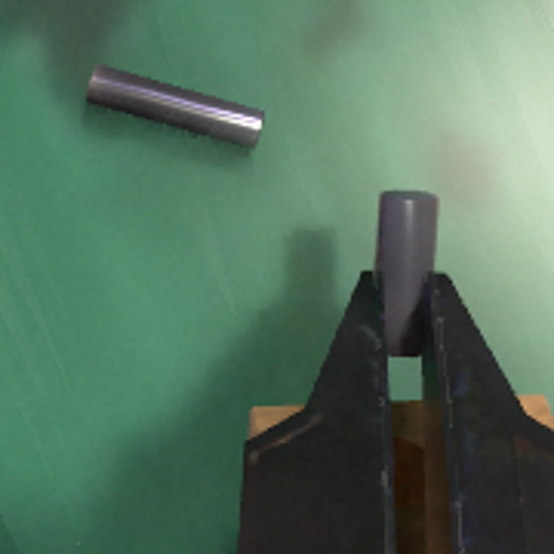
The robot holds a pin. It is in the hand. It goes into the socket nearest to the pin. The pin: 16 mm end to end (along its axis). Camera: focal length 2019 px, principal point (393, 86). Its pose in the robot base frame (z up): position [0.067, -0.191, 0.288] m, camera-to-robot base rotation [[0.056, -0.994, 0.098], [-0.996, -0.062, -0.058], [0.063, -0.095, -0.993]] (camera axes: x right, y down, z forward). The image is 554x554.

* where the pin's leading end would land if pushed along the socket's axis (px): (391, 420)
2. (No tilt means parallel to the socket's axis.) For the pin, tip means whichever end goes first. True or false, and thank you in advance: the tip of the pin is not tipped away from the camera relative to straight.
True
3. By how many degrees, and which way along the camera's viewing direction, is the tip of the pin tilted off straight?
18° toward the camera
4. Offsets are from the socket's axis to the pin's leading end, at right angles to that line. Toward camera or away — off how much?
8.2 mm away from the camera.
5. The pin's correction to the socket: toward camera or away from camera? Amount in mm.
Toward camera, 8.2 mm.
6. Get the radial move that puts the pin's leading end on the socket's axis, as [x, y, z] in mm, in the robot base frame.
[-4.4, 0.8, 6.8]
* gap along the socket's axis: 0.83 cm
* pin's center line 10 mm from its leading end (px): (405, 250)
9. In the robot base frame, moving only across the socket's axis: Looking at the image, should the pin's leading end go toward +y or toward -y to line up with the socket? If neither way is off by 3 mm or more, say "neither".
neither
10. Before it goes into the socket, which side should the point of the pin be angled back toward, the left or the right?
It should be angled back toward the left.
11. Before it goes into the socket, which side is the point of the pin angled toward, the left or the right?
It's angled toward the right.
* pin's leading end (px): (398, 350)
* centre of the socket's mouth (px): (385, 471)
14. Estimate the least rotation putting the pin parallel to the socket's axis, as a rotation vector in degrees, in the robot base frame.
[0, -18, 0]
